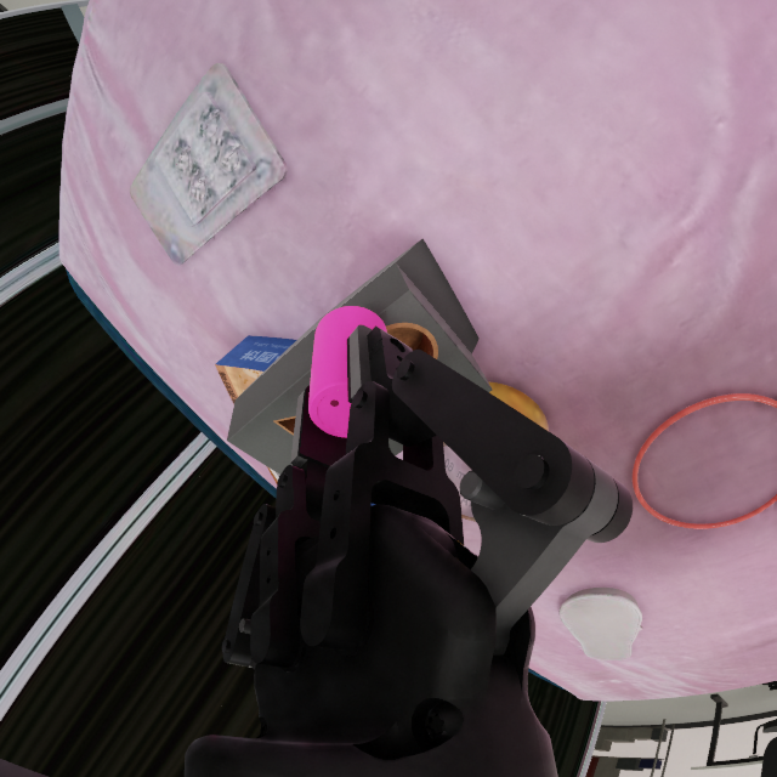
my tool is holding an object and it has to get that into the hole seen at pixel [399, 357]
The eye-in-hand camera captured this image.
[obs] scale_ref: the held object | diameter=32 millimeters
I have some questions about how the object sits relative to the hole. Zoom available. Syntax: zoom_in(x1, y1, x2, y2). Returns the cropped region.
zoom_in(170, 190, 490, 510)
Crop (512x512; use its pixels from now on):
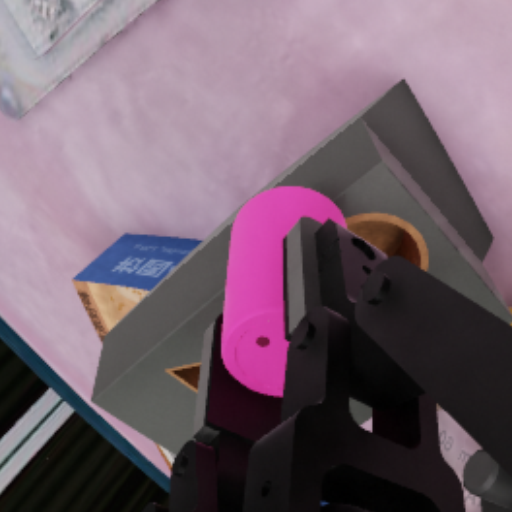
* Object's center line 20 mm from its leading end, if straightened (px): [295, 277]
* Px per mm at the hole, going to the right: 3.3
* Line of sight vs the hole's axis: 35 degrees
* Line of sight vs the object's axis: 33 degrees
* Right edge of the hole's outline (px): [420, 255]

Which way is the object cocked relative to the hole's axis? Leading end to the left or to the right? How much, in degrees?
6 degrees right
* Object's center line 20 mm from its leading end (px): [288, 280]
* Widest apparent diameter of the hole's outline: 111 px
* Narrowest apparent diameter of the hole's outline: 90 px
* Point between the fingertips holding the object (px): [286, 308]
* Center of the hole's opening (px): [367, 268]
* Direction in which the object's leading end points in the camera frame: [-0.06, -0.64, 0.76]
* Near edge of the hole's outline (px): [357, 221]

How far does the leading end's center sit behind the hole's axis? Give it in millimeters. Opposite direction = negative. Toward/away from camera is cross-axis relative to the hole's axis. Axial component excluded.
-21

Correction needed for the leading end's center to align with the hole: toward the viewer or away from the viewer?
Away

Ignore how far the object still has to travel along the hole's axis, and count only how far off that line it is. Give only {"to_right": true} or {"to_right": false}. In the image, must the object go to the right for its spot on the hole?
{"to_right": true}

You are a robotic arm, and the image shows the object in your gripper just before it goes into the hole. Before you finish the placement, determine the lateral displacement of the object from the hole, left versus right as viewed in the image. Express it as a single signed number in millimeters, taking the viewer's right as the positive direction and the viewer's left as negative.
-19 mm
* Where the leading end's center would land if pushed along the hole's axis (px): [287, 226]

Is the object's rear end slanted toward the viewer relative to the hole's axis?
No

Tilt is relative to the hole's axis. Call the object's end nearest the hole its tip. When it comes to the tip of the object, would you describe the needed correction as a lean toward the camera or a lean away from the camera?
Away
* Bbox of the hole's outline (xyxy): [312, 220, 420, 313]
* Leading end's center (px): [289, 237]
